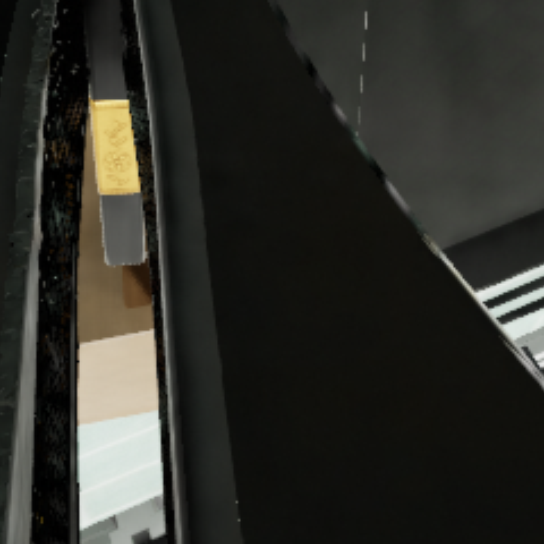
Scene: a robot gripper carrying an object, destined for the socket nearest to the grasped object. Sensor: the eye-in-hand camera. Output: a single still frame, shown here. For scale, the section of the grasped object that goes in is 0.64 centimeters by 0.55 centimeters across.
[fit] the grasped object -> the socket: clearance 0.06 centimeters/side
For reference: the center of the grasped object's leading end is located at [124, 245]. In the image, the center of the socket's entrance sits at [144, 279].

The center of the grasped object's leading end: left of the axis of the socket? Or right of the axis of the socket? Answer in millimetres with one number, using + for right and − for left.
0.0
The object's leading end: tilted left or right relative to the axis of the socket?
left
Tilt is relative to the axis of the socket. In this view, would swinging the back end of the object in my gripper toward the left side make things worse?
No
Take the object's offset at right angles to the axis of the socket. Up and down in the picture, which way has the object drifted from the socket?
Up
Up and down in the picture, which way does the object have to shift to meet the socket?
Down
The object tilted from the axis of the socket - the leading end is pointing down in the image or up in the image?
down
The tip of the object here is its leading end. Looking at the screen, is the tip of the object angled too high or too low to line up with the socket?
Too low
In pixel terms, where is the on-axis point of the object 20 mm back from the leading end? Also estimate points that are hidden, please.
[119, 161]
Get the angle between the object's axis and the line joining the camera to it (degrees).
29
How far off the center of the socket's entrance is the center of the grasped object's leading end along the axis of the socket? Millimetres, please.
9.9 mm
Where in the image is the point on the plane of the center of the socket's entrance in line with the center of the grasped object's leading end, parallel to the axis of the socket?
[144, 274]
